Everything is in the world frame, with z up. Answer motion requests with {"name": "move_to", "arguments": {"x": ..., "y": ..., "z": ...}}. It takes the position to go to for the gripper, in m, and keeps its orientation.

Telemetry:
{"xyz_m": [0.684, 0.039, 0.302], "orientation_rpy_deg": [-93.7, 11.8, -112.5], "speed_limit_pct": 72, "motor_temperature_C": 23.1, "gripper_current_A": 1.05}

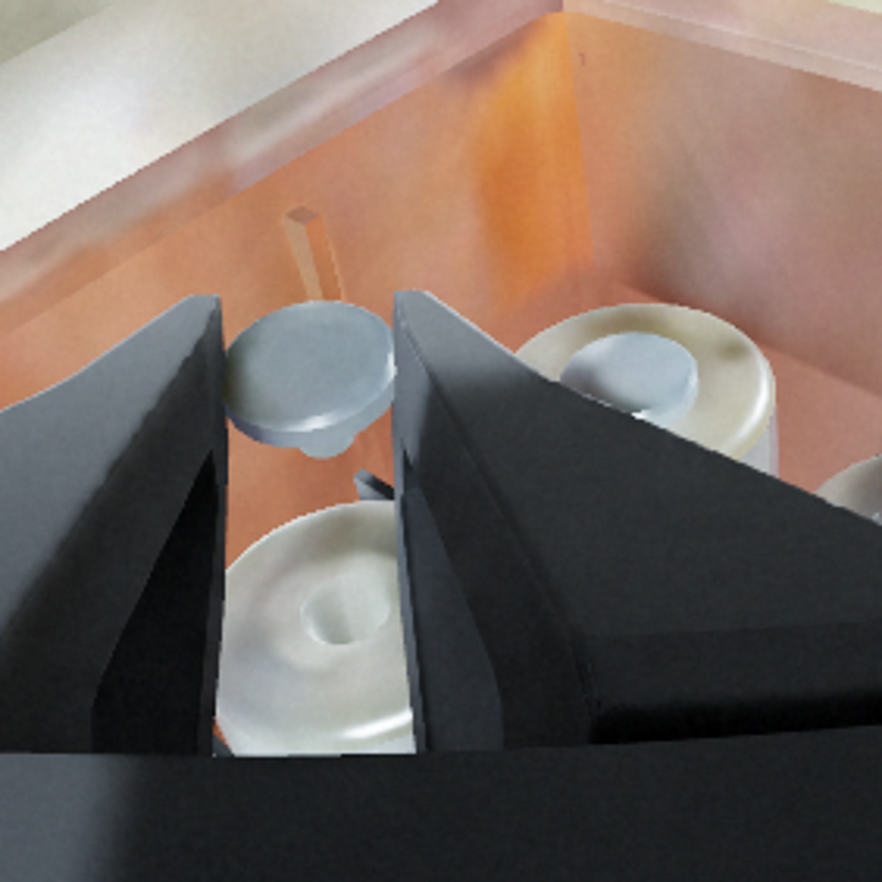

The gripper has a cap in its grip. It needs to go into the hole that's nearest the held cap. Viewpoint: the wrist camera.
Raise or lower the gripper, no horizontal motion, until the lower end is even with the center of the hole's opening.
{"name": "move_to", "arguments": {"x": 0.684, "y": 0.039, "z": 0.276}}
